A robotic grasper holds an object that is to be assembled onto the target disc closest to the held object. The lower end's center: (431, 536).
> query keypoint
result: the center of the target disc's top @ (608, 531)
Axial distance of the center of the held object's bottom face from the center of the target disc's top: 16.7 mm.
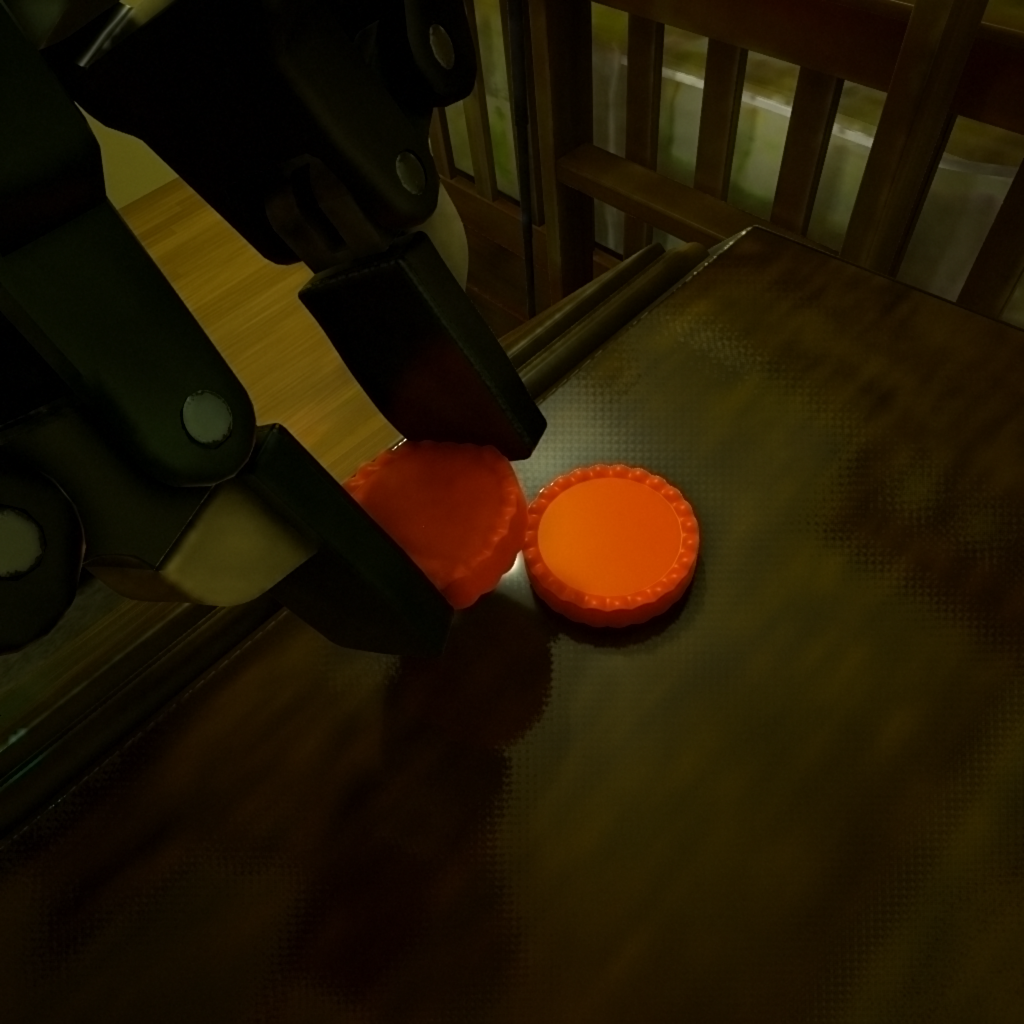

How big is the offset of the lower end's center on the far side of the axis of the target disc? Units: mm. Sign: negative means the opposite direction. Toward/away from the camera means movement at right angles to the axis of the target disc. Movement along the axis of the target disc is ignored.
-6.5
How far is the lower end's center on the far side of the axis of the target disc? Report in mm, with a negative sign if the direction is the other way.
-6.5
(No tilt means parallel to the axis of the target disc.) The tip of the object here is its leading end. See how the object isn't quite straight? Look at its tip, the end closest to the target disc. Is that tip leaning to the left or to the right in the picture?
Right
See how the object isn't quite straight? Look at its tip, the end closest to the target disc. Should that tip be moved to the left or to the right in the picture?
Left
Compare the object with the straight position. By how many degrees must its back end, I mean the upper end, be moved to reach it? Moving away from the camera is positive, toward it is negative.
-5°
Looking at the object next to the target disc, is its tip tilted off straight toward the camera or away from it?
Its tip is tilted off toward the camera.
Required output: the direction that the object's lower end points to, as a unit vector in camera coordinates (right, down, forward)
[0.27, 0.62, 0.73]
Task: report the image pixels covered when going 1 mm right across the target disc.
5.6
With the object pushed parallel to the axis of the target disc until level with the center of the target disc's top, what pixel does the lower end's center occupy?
(450, 590)
